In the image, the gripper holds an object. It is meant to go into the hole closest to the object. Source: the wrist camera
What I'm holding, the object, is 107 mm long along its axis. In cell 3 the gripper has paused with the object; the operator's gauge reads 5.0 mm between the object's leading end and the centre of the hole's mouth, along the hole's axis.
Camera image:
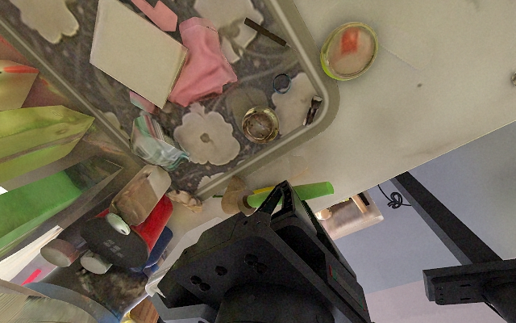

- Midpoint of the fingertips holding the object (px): [288, 193]
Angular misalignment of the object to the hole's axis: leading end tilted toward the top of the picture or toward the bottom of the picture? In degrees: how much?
Down, 3°
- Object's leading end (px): [250, 201]
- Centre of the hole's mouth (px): [247, 202]
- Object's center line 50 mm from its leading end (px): [279, 196]
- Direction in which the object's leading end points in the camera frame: [-0.59, 0.26, 0.76]
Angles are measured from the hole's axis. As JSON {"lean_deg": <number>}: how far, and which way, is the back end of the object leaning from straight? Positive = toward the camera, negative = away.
{"lean_deg": 3}
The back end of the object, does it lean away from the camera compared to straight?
No
